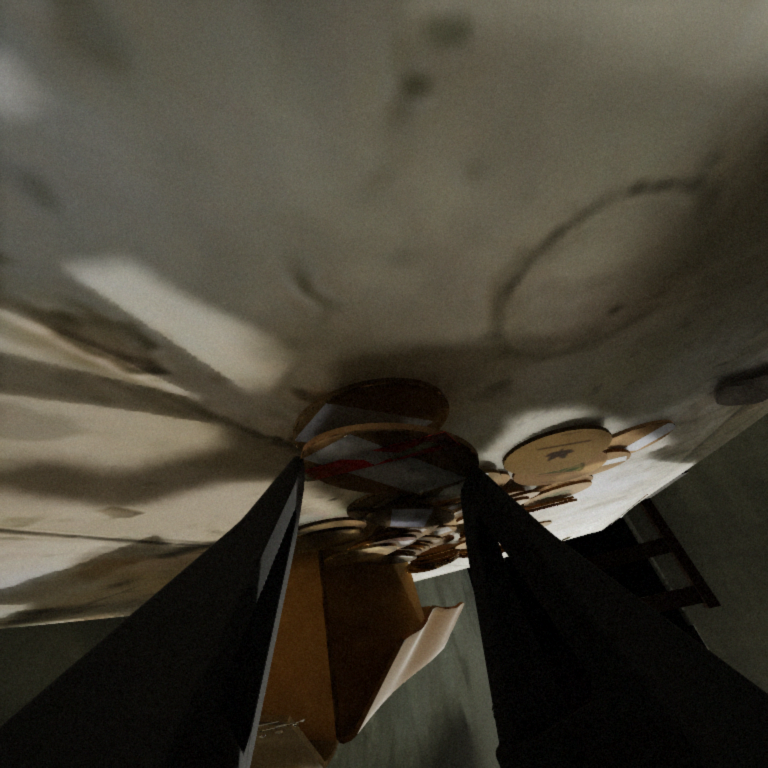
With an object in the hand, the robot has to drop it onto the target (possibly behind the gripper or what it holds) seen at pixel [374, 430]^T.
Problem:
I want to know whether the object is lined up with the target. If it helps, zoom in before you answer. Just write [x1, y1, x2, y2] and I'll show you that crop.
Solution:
[240, 270, 530, 560]
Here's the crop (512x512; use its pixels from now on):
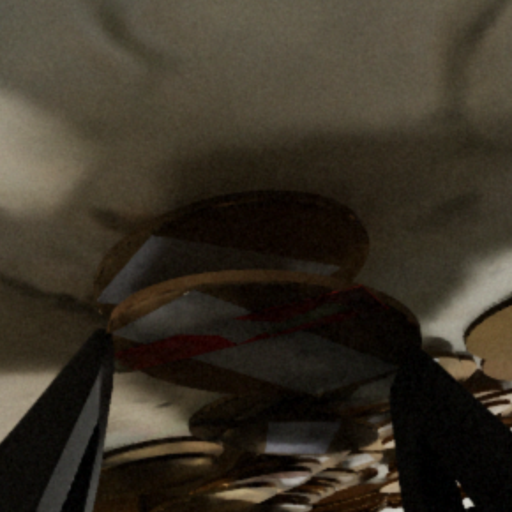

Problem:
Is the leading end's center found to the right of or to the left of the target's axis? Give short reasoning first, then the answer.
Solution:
Leading end at [263, 341], target at [236, 283]
Gap along the axis ≈ 14.7 mm
Pushed straight on, it lands at [247, 271]
Its miss has a component of 13.0 px to the right
Scale that way ≈ 5.02 px/mm
Offset = 13.0 / 5.02 = 2.6 mm
Answer: right

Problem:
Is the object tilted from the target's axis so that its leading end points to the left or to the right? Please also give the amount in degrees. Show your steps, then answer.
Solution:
Leading end at [263, 341]
10 mm back along its center line: [262, 396]
If it were straight, that would be at [275, 395]
The difference has a component of 13.5 px to the left
At about 5.79 px/mm, that's 13.5 / 5.79 = 2.3 mm
Its rear end leans asin(2.3 / 10) = 13° that way, so its leading end points to the right
Answer: right, 13°

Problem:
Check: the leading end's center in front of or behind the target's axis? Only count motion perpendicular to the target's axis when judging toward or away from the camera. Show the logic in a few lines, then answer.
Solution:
Leading end at [263, 341], target at [236, 283]
Gap along the axis ≈ 14.7 mm
Pushed straight on, it lands at [247, 271]
Its miss has a component of 9.2 px toward the viewer
Scale that way ≈ 2.33 px/mm
Offset = 9.2 / 2.33 = 3.9 mm
Answer: in front

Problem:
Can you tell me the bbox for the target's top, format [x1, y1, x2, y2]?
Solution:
[93, 200, 367, 342]

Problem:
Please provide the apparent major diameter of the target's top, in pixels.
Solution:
280 px

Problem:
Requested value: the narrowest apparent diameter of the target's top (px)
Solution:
132 px

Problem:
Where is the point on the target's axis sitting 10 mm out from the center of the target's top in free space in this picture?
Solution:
[246, 328]

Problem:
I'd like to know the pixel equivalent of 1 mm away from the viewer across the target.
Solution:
2.3

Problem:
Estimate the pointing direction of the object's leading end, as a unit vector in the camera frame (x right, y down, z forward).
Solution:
[0.03, -0.82, 0.56]
